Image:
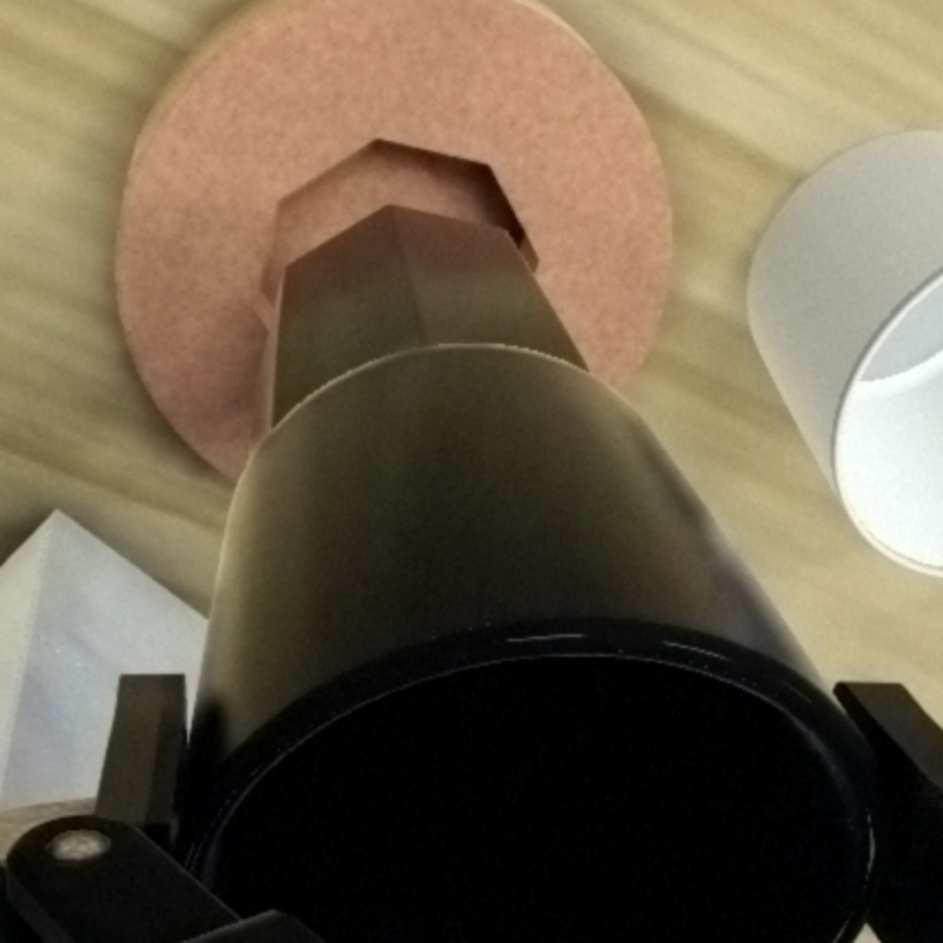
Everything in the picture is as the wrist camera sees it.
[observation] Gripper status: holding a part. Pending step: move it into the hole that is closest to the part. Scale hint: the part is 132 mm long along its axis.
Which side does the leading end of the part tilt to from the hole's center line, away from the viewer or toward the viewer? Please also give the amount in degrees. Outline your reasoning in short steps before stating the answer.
Leading end at (407, 346)
50 mm back along its center line: (439, 498)
If it were straight, that would be at (441, 483)
The difference has a component of 14.2 px away from the viewer
At about 5.71 px/mm, that's 14.2 / 5.71 = 2.5 mm
Its rear end leans asin(2.5 / 50) = 3° that way, so its leading end points toward the viewer
=> toward, 3°
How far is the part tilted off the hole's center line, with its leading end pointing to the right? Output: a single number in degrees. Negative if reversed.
+1
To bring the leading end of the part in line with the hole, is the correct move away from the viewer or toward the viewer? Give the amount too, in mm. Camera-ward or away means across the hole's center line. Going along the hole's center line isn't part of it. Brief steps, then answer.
Leading end at (407, 346), hole at (396, 284)
Gap along the axis ≈ 48.6 mm
Pushed straight in, it lands at (382, 250)
Its miss has a component of 35.9 px toward the viewer
Scale that way ≈ 4.58 px/mm
Offset = 35.9 / 4.58 = 7.8 mm
=> away, 7.8 mm
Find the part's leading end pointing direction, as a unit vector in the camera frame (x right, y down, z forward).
[-0.06, -0.63, 0.78]
